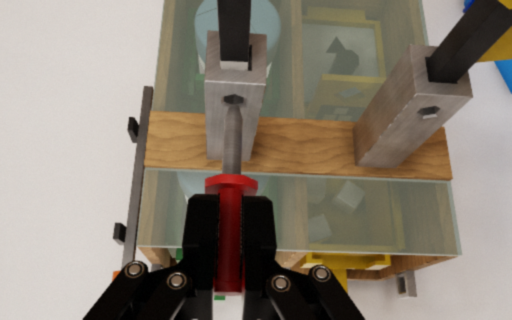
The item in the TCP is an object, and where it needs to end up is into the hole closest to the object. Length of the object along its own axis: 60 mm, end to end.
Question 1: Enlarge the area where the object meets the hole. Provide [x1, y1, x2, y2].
[170, 50, 300, 180]
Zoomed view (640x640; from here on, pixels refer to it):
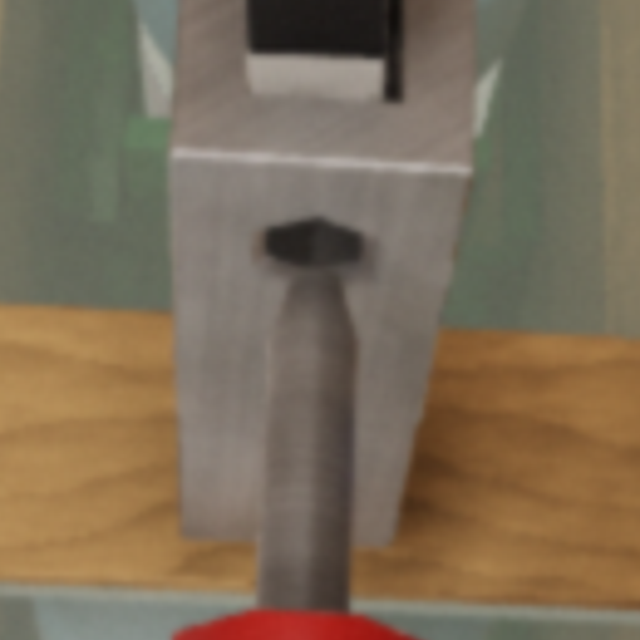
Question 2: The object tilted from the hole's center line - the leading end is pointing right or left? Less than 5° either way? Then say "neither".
neither
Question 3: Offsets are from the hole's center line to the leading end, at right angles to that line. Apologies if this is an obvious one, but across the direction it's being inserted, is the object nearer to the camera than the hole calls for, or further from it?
nearer
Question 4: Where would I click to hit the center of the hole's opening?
[314, 251]
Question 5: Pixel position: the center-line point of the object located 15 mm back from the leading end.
[307, 479]
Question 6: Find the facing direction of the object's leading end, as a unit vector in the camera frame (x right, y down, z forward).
[0.02, -0.92, 0.38]
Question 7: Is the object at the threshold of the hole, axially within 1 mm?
no
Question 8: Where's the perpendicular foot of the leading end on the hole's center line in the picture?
[311, 308]
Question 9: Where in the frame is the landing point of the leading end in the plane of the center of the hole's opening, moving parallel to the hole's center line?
[317, 218]
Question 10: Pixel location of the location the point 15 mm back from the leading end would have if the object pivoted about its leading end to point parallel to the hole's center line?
[308, 480]
